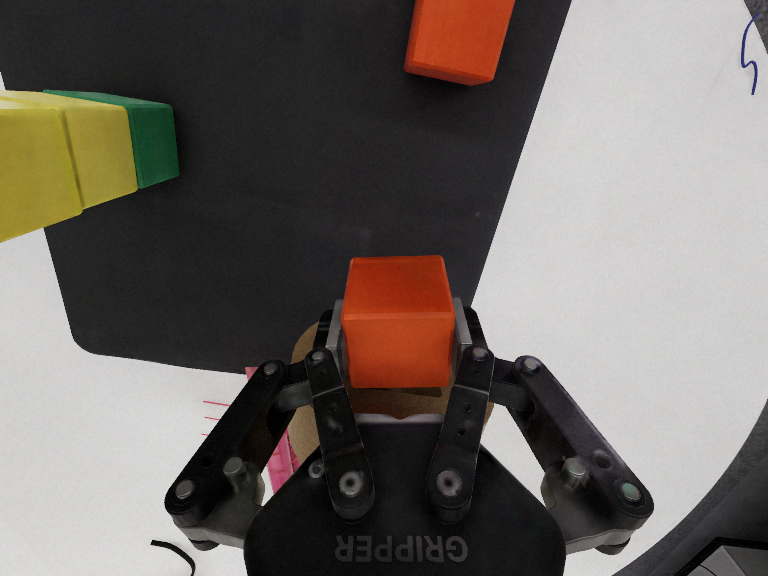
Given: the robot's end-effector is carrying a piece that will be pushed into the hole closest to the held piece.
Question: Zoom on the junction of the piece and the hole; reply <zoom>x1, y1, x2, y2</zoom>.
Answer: <zoom>310, 250, 520, 460</zoom>
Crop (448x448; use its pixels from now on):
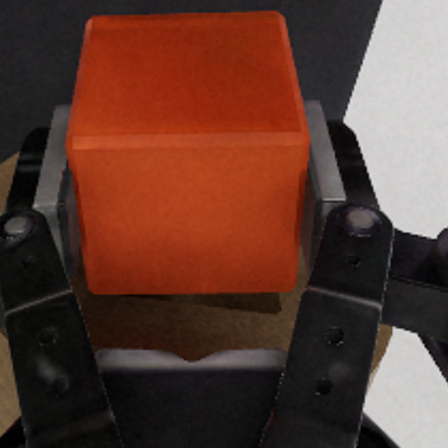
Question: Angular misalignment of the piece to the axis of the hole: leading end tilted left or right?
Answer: right
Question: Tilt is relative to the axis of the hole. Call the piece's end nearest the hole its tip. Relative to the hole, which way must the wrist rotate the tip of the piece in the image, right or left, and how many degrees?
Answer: Left, 10 degrees
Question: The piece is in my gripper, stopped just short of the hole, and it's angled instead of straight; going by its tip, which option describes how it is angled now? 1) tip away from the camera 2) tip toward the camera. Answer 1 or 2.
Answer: 1
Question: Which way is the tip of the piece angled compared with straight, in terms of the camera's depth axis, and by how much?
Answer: Away from the camera, 12°
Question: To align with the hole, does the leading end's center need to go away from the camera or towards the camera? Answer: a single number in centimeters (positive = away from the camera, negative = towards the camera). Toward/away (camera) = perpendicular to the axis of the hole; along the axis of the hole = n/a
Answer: 0.74
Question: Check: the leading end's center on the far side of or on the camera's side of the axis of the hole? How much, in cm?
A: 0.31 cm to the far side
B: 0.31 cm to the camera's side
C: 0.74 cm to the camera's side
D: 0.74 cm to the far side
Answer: C
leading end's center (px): [189, 220]
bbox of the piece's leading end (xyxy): [89, 155, 294, 298]
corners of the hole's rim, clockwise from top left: [97, 174], [257, 197], [283, 315], [85, 290]
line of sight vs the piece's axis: 43°
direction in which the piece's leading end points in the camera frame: [0.04, 0.80, 0.60]
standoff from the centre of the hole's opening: 1.22 cm
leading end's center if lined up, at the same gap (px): [190, 203]
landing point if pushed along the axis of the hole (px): [181, 255]
